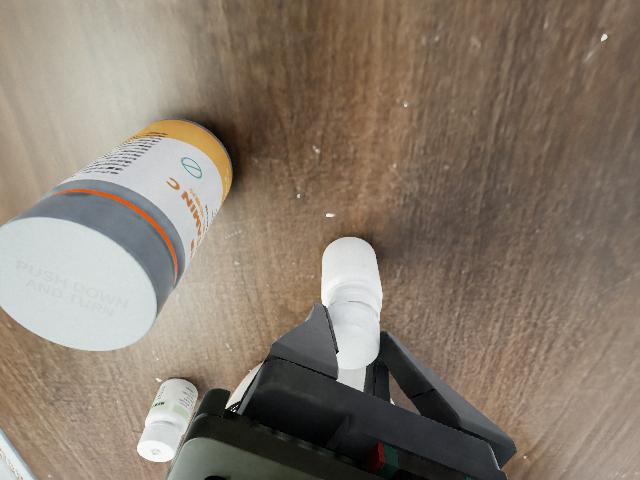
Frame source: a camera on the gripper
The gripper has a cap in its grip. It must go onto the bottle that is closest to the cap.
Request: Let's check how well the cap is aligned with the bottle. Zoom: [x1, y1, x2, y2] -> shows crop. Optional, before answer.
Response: [300, 260, 420, 380]
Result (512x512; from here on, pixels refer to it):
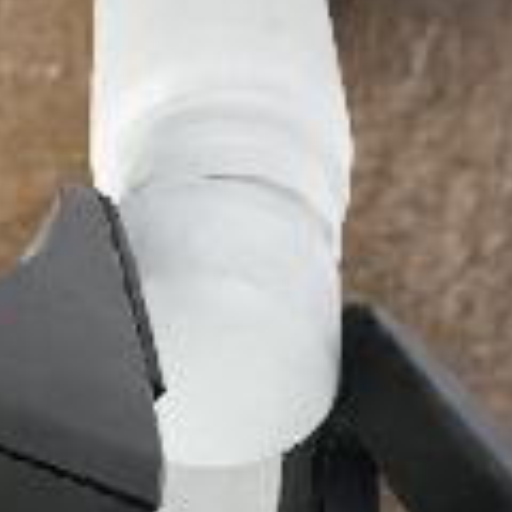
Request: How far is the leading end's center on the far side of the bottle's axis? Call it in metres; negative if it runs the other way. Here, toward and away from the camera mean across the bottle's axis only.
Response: -0.0005
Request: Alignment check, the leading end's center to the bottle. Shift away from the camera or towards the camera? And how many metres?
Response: Away, 0.0005 m
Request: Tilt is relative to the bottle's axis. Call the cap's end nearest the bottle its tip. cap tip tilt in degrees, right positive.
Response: 5
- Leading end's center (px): (207, 277)
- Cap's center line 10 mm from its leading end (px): (202, 341)
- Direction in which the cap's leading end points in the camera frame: [0.12, -0.52, 0.85]
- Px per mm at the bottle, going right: 8.7
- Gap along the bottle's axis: 0.0036 m
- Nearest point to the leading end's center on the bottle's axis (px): (230, 279)
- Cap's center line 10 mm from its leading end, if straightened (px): (211, 341)
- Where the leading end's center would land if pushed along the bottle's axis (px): (206, 255)
